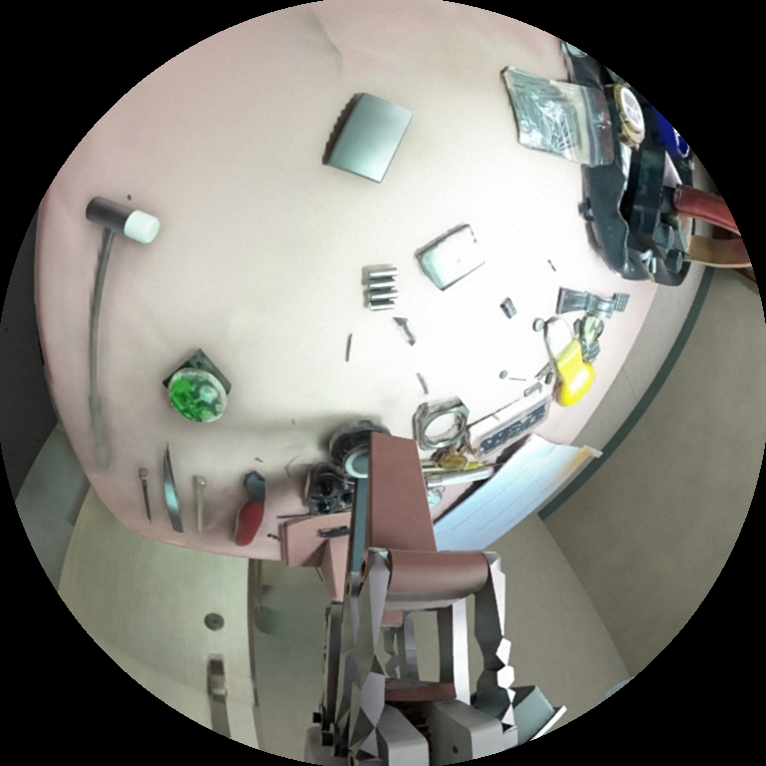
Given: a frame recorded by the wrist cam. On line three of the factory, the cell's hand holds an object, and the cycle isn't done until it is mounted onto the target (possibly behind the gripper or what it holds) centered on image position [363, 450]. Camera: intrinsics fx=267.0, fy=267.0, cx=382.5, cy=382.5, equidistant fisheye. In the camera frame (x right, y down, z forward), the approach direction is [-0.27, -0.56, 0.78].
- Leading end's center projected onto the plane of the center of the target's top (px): (362, 445)
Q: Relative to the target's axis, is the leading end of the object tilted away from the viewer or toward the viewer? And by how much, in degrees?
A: Away, 1°
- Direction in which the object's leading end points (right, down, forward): [-0.24, -0.55, 0.80]
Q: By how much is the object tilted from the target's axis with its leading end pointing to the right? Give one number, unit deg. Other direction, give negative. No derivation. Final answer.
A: 2
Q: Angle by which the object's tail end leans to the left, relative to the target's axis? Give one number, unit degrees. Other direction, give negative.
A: 2
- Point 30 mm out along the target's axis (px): (378, 499)
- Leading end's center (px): (367, 459)
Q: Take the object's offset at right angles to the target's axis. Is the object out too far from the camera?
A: No
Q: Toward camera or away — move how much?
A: 4.2 mm away from the camera.
